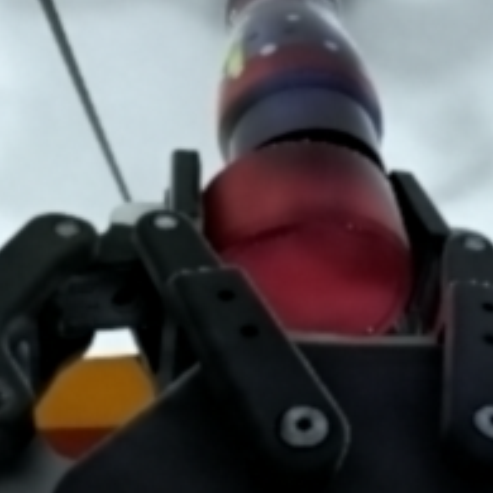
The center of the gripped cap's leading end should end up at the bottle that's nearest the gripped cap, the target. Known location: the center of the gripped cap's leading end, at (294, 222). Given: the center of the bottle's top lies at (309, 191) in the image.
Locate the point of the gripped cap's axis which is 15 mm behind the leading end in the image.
(298, 264)
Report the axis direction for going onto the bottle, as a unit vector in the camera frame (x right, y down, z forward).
[0.04, -0.59, 0.81]
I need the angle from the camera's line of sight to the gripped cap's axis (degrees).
42
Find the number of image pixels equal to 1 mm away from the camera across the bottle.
2.8
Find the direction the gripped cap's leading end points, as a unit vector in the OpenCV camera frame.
[0.05, -0.55, 0.84]
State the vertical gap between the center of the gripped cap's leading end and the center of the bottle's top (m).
0.0085
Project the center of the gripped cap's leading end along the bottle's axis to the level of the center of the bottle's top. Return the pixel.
(291, 199)
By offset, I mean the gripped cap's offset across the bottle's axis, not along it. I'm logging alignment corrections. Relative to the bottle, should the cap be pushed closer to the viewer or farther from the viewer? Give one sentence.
It should be pushed closer to the viewer.
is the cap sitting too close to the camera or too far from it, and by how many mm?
too far from the camera, 2.1 mm
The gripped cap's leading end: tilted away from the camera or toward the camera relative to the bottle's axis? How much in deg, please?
3° away
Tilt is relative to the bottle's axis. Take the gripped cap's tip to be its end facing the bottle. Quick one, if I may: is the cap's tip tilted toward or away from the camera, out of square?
Away
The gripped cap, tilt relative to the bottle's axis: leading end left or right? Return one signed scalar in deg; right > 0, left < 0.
0
